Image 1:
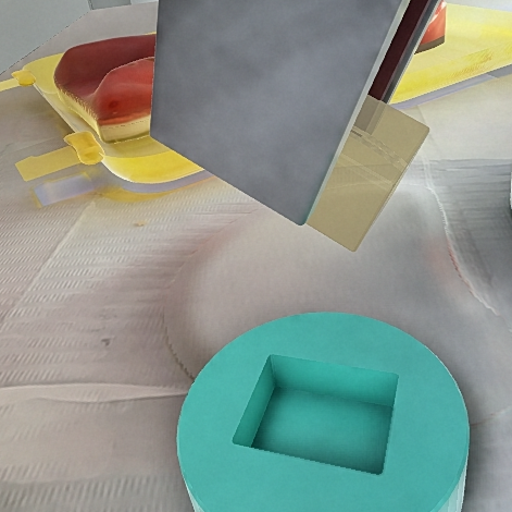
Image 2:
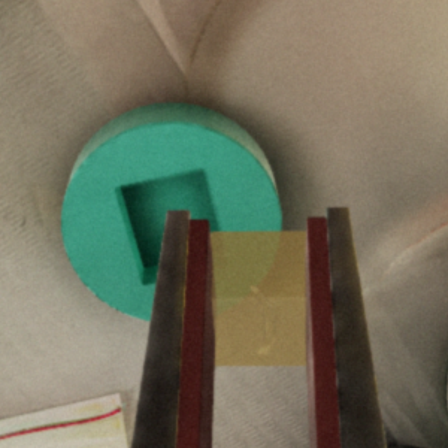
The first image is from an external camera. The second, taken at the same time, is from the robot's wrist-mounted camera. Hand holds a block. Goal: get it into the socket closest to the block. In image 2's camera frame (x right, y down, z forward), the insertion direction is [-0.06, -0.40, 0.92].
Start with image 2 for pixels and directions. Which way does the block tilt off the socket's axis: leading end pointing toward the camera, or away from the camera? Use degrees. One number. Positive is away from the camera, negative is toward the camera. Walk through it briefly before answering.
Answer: If it were straight, the block would be seen about 26° from end-on
It's seen about 52° from end-on
Its rear end leans 52 - 26 = 26° away from the camera, so its leading end points toward the camera
=> -26
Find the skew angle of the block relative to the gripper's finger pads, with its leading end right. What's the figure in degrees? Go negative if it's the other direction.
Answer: 0
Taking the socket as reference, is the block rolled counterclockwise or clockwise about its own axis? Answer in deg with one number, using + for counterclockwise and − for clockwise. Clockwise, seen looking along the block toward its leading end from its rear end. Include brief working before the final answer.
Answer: Across its leading end, its midline runs from (212, 267) to (306, 267)
Matched to the socket, that would run from (213, 273) to (305, 261)
So it's rolled about 11° clockwise
=> -11
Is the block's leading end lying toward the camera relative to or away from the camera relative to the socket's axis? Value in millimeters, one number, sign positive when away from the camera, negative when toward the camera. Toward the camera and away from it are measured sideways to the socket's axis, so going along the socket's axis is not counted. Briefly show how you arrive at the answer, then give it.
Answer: Image 2: leading end at (259, 267), socket at (172, 228)
Image 1: leading end at (317, 187), socket at (318, 407)
Let g be the gap along the axis, d the offset away from image 2's camera, and s the offset to the right in image 2
s ≈ 15.9 mm
In image 2 it looks 6.6 mm out along the axis: 0.4 g + 0.91 d - 0.09 s = 6.6
In image 1 it looks 31.8 mm out along the axis: 0.63 g - 0.37 d + 0.68 s = 31.8
Solving: g = 30.6 mm, d = -4.6 mm
=> -4.6
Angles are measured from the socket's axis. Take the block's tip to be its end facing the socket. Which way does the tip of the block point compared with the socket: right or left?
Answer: Right
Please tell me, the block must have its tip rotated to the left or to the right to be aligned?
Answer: To the left.
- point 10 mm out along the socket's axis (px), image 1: (313, 362)
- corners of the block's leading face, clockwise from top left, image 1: (234, 181), (286, 131), (393, 193), (354, 254)
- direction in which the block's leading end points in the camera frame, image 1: [-0.26, 0.65, 0.71]
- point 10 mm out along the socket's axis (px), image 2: (171, 248)
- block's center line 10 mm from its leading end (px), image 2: (259, 314)
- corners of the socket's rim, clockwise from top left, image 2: (113, 187), (203, 167), (228, 267), (142, 286)
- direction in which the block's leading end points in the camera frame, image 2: [0.00, -0.76, 0.65]
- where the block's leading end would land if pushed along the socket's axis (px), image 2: (248, 202)
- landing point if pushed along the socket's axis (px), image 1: (329, 333)
